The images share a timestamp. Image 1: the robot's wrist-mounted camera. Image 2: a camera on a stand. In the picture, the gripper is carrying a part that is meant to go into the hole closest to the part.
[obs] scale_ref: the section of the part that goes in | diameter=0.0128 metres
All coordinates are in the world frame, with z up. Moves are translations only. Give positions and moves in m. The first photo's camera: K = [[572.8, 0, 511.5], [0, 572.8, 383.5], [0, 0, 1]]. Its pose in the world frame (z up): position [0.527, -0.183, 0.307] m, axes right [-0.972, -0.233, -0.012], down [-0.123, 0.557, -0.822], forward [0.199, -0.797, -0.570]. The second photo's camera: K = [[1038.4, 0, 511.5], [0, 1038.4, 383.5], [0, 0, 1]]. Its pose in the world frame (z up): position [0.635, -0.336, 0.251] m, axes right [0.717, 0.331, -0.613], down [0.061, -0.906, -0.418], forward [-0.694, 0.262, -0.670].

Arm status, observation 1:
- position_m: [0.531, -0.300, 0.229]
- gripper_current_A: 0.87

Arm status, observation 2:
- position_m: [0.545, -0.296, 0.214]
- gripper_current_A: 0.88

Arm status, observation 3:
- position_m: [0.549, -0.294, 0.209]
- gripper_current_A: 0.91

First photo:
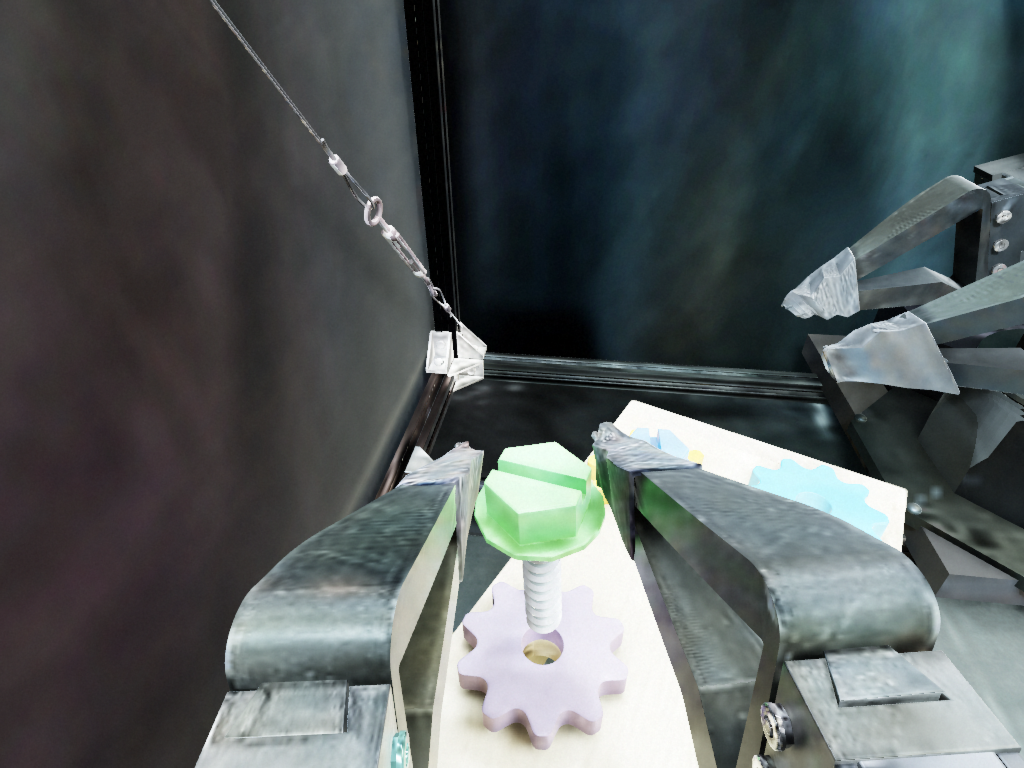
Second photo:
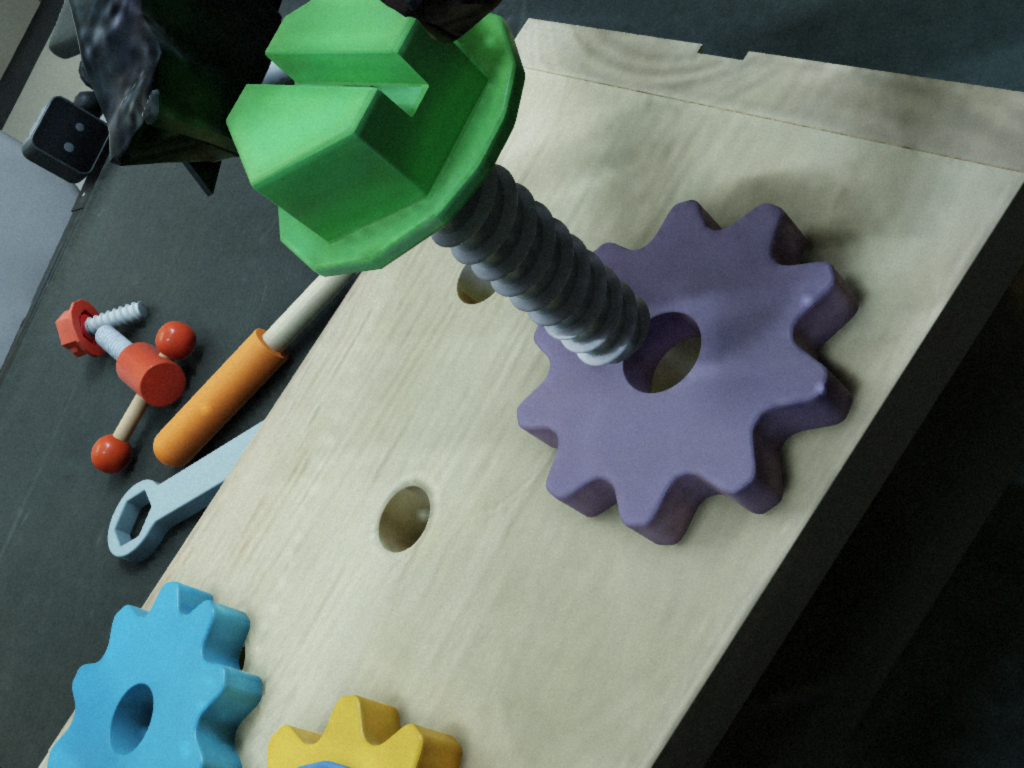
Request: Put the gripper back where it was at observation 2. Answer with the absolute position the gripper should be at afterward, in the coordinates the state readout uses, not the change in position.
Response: [0.545, -0.296, 0.214]
